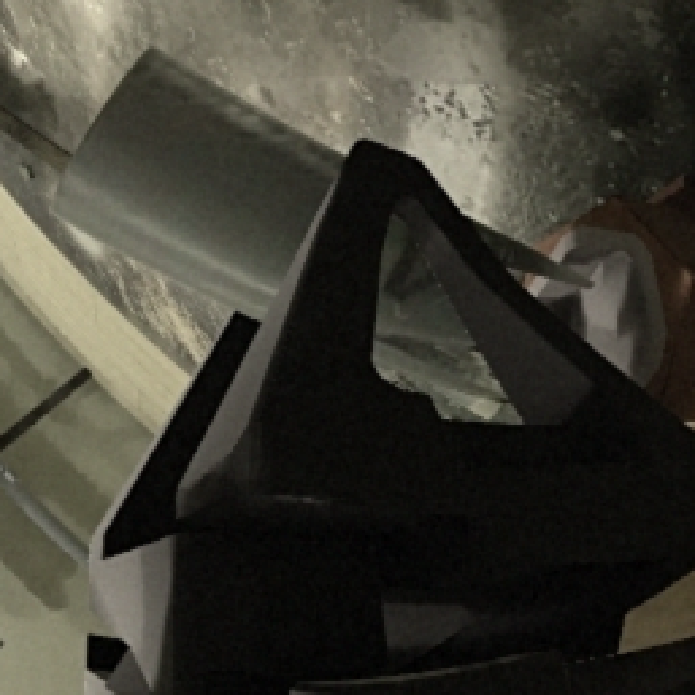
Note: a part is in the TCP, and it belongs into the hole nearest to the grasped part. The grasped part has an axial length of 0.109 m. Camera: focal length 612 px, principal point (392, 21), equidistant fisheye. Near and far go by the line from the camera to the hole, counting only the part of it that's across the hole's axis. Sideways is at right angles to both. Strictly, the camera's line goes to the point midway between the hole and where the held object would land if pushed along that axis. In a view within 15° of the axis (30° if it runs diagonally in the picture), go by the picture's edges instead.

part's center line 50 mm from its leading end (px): (361, 267)
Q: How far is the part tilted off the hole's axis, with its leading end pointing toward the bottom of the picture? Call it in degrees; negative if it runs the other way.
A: 11
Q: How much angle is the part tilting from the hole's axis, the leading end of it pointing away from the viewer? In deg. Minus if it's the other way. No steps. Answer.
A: -1
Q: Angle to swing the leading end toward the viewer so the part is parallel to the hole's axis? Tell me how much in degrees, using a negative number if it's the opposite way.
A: -1
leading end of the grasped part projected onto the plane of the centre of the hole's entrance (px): (581, 342)
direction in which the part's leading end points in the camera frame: [0.84, 0.50, 0.21]
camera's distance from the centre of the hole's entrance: 15.9 cm
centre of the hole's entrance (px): (585, 325)
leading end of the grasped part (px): (545, 339)
